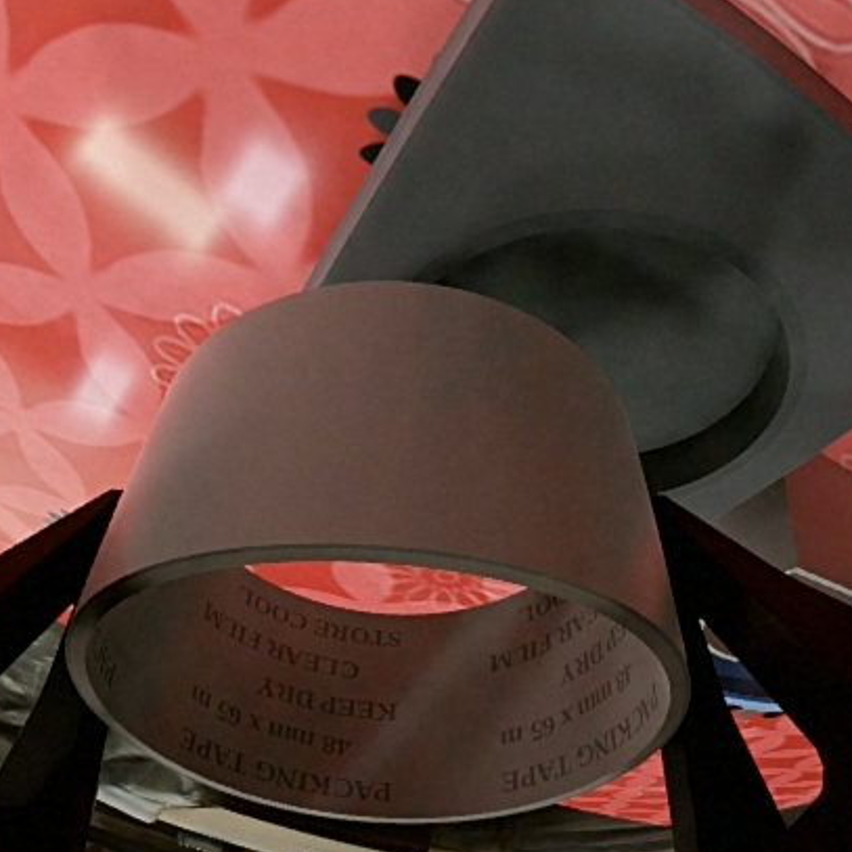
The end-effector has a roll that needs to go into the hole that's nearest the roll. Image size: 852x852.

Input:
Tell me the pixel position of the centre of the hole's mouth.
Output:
(592, 391)
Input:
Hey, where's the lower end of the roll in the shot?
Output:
(392, 490)
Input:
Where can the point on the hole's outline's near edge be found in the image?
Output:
(624, 228)
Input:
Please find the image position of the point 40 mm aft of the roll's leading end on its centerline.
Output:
(375, 701)
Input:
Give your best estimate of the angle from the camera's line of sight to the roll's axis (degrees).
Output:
47 degrees
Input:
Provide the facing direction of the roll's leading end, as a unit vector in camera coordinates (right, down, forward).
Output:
[0.07, -0.59, 0.81]
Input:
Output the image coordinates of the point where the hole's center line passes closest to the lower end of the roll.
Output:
(589, 548)
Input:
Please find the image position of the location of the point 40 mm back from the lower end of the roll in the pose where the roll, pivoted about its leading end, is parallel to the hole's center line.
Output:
(342, 714)
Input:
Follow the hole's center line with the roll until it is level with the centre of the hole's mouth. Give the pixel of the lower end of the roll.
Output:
(425, 333)
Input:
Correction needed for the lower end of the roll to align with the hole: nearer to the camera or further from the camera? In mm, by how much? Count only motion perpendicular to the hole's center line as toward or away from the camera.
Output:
Further, 13 mm
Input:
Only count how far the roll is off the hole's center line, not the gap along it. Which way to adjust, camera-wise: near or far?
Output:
Far.
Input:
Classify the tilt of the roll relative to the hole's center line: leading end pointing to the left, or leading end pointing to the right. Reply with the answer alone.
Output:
Left
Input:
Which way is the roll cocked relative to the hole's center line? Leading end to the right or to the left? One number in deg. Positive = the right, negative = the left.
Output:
-7
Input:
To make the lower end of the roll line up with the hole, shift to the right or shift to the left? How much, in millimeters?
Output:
Right, 36 mm
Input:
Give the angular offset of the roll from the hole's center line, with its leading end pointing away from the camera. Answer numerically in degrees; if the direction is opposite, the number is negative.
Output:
10
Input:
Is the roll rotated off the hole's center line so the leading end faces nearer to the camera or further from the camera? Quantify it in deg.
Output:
Further, 10 degrees
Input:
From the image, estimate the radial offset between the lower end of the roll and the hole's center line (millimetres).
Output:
38 mm
